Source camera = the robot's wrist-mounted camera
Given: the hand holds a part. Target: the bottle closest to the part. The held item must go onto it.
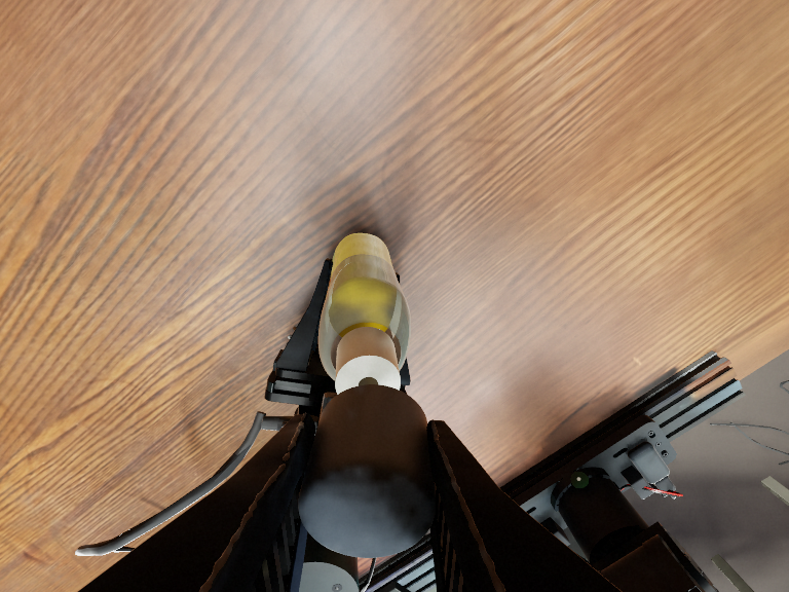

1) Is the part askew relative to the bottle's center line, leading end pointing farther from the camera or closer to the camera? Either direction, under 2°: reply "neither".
neither
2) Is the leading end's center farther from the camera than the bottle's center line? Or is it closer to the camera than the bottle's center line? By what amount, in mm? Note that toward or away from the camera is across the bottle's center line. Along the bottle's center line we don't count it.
9.1 mm closer
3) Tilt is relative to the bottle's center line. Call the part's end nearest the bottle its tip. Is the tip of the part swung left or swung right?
It's swung right.
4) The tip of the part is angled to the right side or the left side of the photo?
It is angled to the right side.
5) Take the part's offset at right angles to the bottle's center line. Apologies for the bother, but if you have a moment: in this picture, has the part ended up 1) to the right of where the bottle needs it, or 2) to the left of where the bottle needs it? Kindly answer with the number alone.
1
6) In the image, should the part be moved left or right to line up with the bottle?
Left
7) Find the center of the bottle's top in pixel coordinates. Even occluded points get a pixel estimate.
(368, 385)
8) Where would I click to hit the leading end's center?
(373, 430)
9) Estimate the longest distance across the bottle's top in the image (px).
66
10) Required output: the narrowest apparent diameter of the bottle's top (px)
55
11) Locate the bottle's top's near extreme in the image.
(366, 356)
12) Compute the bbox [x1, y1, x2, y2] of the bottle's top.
[335, 357, 400, 412]
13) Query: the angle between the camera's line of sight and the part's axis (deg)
42
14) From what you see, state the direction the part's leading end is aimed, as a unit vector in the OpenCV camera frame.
[0.00, -0.36, 0.93]
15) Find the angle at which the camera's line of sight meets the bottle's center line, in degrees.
35
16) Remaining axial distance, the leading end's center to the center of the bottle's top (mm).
35.1 mm
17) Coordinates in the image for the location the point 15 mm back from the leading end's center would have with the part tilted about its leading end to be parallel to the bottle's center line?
(376, 473)
